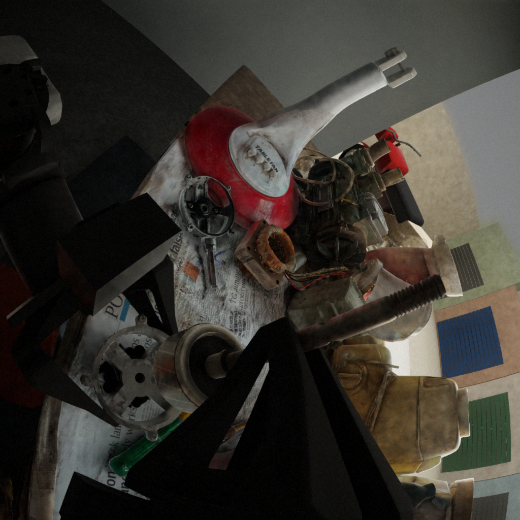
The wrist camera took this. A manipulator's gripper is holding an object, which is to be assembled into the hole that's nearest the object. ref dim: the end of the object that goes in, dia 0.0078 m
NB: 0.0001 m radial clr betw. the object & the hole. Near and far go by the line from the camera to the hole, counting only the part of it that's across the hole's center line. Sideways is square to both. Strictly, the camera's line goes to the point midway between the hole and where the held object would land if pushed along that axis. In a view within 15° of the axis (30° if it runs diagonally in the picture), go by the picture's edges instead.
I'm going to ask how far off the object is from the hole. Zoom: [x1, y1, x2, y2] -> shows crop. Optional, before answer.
[100, 320, 200, 420]
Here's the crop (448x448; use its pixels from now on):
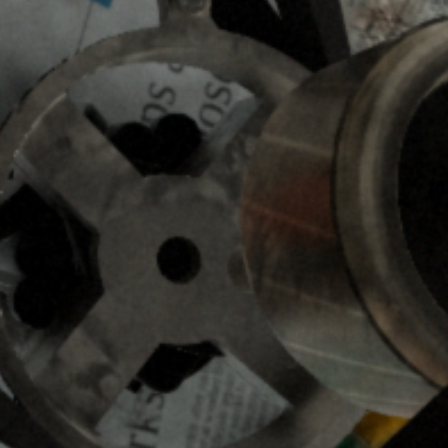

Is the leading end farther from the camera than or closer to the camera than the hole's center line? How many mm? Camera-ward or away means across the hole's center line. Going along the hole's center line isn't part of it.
closer, 0.3 mm
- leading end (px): (250, 268)
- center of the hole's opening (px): (179, 260)
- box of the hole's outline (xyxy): [157, 237, 200, 283]
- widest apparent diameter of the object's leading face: 51 px
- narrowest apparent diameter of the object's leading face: 44 px
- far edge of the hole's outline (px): (200, 263)
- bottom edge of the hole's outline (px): (177, 283)
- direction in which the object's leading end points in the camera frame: [-0.73, 0.43, 0.53]
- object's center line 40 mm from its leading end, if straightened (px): (387, 283)
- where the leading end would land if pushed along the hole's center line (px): (177, 258)
